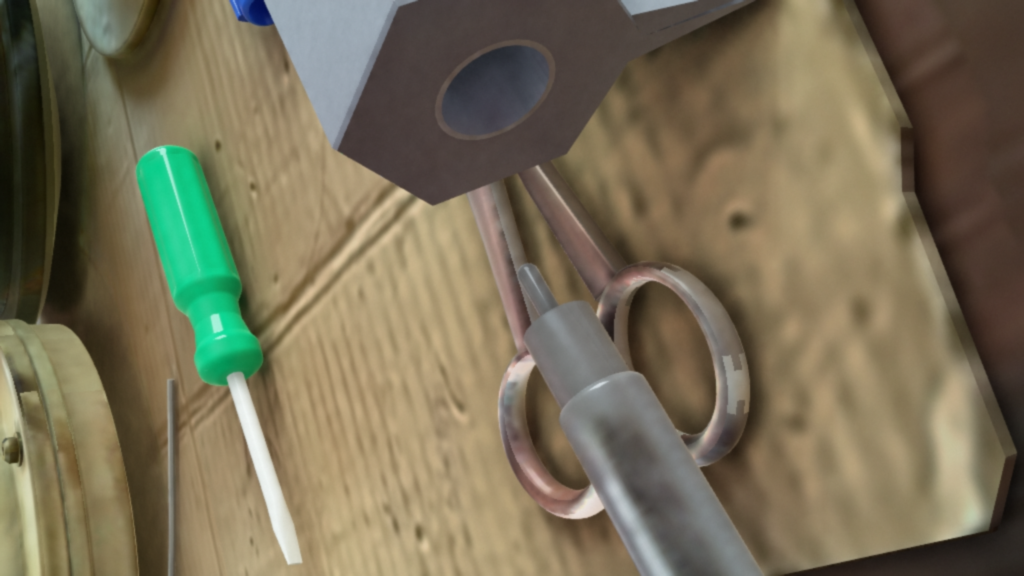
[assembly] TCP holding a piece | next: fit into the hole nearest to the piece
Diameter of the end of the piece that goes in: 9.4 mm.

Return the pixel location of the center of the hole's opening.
[496, 92]
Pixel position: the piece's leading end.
[523, 265]
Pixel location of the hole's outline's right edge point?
[547, 62]
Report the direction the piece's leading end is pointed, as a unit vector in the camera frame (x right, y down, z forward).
[-0.43, -0.78, 0.45]
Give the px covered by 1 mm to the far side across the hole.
5.7
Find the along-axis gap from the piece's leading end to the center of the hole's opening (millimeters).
18.9 mm
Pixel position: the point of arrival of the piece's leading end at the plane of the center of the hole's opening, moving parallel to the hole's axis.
[453, 138]
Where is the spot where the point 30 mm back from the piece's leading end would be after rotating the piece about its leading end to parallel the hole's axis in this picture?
[666, 524]
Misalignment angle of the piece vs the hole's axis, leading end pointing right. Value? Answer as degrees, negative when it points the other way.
-1
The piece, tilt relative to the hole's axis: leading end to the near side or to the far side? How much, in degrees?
0°
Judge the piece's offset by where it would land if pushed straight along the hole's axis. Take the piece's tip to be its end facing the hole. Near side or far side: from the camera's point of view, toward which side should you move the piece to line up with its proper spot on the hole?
Near side
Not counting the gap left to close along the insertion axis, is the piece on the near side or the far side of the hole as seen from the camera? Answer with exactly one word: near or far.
far
